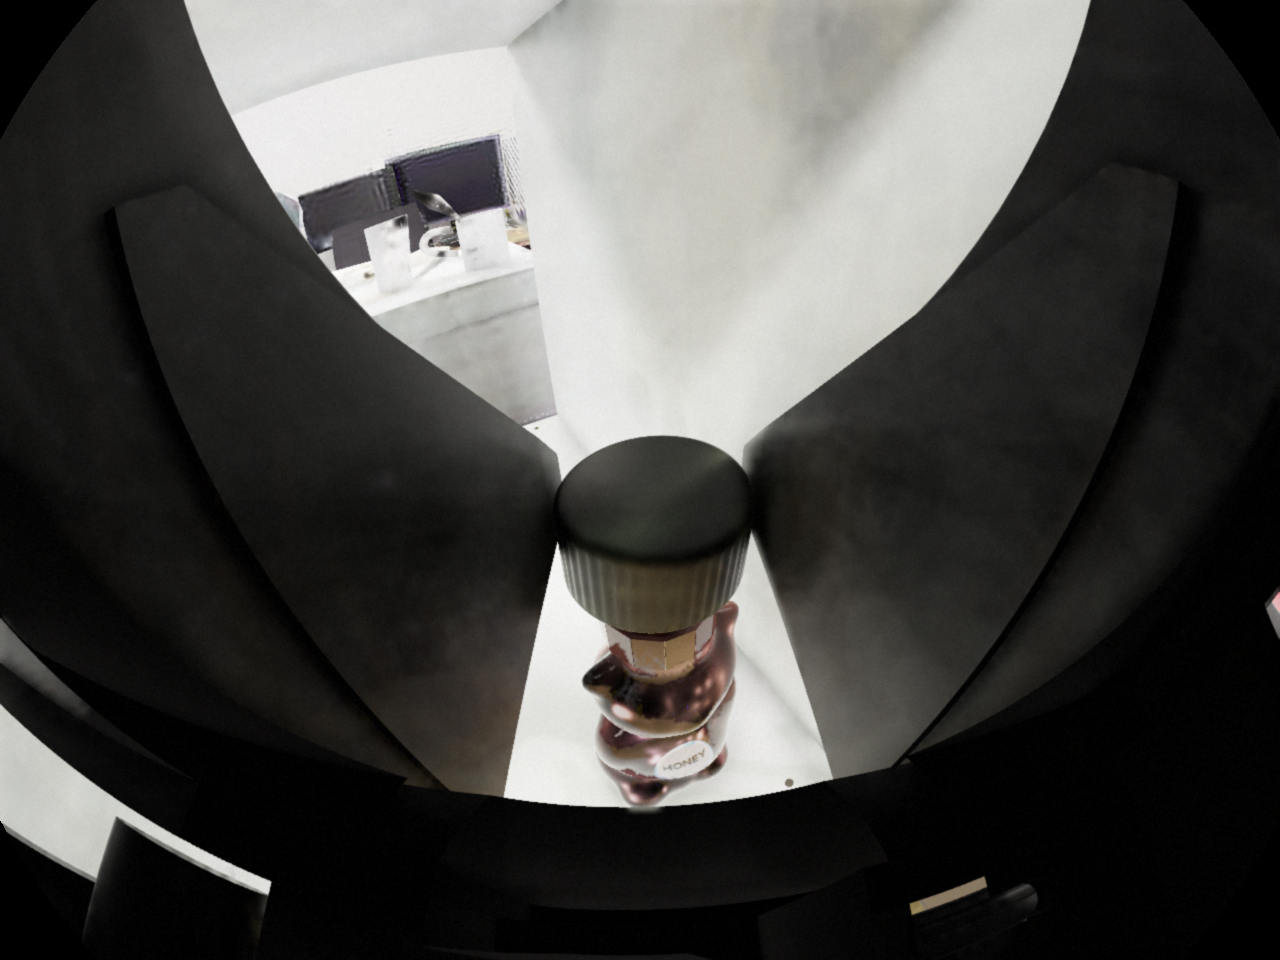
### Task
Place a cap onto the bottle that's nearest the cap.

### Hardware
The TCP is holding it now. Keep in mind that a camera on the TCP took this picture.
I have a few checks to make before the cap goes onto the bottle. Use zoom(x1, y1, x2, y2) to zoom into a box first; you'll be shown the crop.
zoom(480, 400, 900, 820)
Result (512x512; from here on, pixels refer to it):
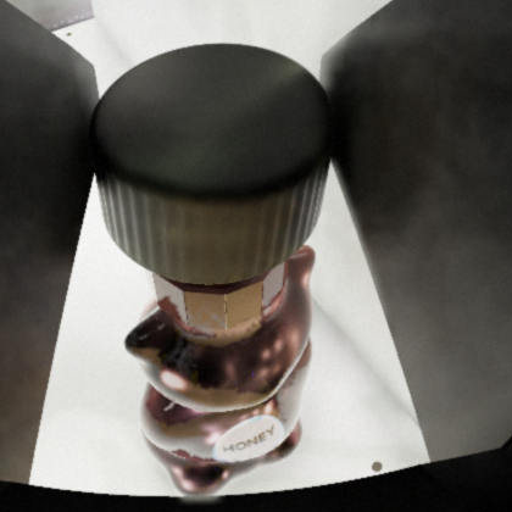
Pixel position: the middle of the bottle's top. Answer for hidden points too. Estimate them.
[213, 232]
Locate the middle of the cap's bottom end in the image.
[212, 191]
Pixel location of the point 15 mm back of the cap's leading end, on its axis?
[210, 129]
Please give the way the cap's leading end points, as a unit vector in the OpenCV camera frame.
[0.03, 0.76, 0.65]
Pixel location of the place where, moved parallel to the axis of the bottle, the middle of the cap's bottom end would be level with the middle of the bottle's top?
[217, 287]
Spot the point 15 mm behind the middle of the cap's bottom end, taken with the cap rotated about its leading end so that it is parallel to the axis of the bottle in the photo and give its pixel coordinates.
[208, 127]
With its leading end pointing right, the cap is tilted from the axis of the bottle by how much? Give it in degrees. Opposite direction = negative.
-1
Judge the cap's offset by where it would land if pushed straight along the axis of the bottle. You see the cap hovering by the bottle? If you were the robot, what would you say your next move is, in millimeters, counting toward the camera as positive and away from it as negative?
-15 mm
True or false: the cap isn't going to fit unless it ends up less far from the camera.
False
